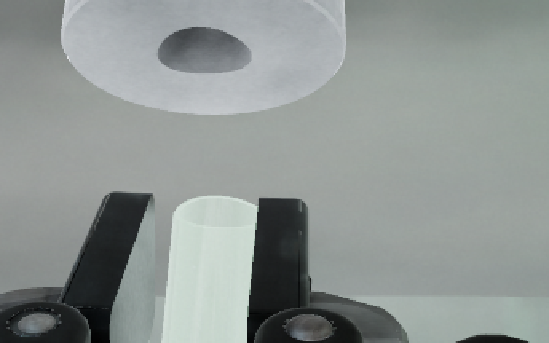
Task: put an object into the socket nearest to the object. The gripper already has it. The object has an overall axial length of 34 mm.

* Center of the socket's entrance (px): (203, 52)
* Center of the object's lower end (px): (220, 213)
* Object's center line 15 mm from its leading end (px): (214, 309)
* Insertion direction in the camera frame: [0.02, -0.82, 0.57]
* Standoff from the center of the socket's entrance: 26.1 mm
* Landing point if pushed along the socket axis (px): (226, 68)
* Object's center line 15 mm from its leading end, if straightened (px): (216, 309)
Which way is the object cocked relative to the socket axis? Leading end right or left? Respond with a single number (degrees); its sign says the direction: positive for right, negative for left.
+1.1
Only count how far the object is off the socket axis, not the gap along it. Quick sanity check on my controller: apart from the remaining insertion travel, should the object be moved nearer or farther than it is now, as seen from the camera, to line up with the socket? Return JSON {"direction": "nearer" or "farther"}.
{"direction": "nearer"}
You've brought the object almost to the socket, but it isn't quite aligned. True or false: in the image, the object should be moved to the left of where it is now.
True
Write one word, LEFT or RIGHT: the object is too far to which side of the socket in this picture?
RIGHT
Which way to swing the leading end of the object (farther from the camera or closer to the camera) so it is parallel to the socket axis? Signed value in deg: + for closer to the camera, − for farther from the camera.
-1.3
